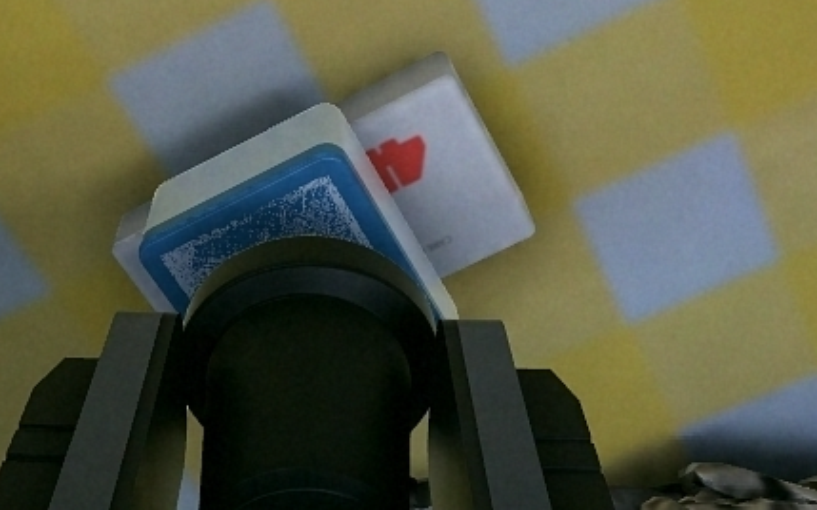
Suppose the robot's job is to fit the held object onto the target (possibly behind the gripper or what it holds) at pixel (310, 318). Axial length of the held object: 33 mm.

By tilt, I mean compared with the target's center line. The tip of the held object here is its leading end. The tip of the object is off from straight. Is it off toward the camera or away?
toward

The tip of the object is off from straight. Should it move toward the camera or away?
away

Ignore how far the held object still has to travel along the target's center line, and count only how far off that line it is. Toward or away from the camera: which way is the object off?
Toward the camera

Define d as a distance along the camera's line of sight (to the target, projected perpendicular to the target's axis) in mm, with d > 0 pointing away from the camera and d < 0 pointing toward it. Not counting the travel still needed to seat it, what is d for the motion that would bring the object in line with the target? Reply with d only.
6.5

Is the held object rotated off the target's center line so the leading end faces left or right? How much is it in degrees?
1 degree right
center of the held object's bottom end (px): (309,337)
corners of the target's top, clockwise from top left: (126,249), (336,144), (480,383), (288,468)
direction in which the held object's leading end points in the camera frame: [-0.01, -0.45, 0.89]
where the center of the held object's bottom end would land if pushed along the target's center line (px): (309,278)
